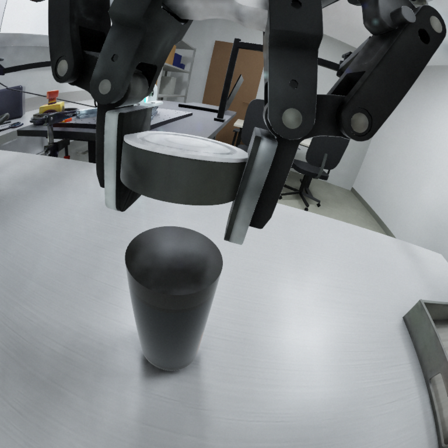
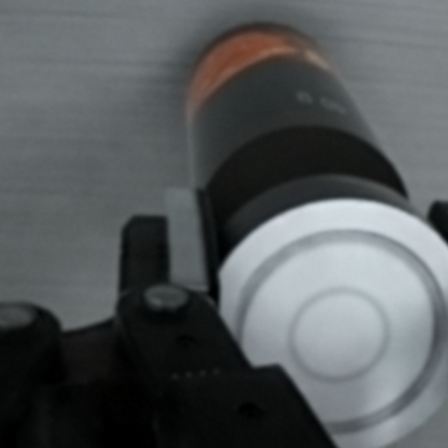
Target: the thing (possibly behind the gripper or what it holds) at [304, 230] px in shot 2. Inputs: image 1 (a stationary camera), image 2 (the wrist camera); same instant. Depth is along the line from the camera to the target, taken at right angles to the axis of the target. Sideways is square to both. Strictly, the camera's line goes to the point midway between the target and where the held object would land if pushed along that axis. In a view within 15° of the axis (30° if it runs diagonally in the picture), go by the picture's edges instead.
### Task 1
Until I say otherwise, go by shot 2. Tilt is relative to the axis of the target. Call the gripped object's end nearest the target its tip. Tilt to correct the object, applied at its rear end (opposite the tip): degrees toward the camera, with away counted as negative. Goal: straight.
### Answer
-5.1°
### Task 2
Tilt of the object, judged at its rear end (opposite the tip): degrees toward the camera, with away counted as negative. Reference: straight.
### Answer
5.1°
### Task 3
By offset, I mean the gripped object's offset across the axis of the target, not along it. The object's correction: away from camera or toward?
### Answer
Away from the camera.
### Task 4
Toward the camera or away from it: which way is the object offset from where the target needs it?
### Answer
Toward
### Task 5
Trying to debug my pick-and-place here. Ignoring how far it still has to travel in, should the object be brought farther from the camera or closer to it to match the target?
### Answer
Farther
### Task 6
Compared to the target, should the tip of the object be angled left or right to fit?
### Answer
Right.
